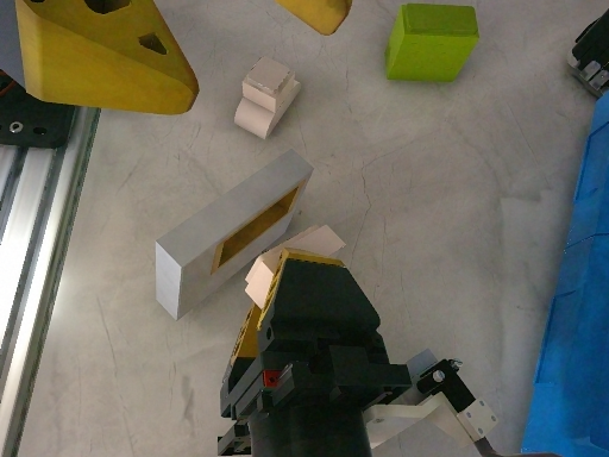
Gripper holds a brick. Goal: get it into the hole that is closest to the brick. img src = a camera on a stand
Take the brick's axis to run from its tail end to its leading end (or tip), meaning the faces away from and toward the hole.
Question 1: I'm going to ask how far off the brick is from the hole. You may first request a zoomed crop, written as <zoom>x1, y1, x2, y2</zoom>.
<zoom>170, 150, 330, 310</zoom>
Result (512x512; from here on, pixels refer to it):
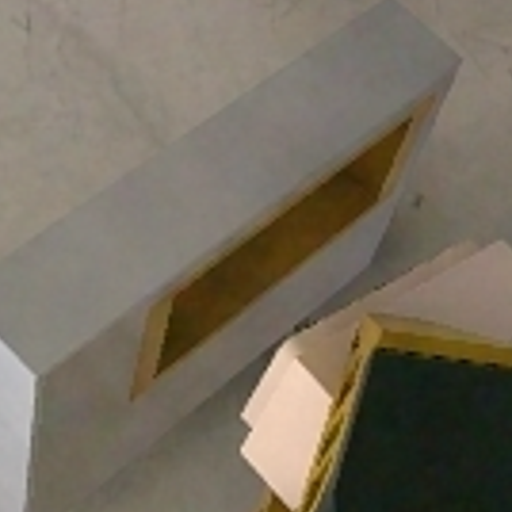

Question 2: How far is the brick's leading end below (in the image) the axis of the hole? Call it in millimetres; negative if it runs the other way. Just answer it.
+1.1

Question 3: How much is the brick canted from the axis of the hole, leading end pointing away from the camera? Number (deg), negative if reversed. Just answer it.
+4

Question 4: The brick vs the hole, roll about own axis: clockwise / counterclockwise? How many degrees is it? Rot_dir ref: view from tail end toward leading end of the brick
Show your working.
Across its leading end, its midline runs from (258, 382) to (448, 272)
Matched to the hole, that would run from (249, 401) to (460, 253)
So it's rolled about 14° clockwise
=> 14 deg clockwise

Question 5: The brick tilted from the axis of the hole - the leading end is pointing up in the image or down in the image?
up

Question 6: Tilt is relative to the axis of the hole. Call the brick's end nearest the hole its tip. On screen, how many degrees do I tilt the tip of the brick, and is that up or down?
3°, down

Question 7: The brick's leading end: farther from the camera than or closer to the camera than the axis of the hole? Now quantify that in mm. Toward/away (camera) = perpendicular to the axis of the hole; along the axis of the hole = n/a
Hard to tell from this view: probably between 3.0 mm closer and 10.0 mm farther. A closer look or another angle would help.

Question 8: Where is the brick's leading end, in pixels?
(360, 323)

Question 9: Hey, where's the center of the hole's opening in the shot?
(286, 244)

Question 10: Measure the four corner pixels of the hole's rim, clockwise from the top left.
(174, 296), (415, 113), (375, 203), (153, 378)

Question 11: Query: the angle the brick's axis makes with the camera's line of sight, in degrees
76

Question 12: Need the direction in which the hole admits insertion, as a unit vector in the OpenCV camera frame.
[-0.72, -0.67, 0.18]

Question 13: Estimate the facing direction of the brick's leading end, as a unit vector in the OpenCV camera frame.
[-0.67, -0.70, 0.25]

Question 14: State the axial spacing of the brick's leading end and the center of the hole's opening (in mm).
21.2

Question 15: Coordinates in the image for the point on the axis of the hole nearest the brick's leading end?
(360, 315)

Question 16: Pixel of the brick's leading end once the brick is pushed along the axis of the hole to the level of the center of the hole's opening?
(287, 253)
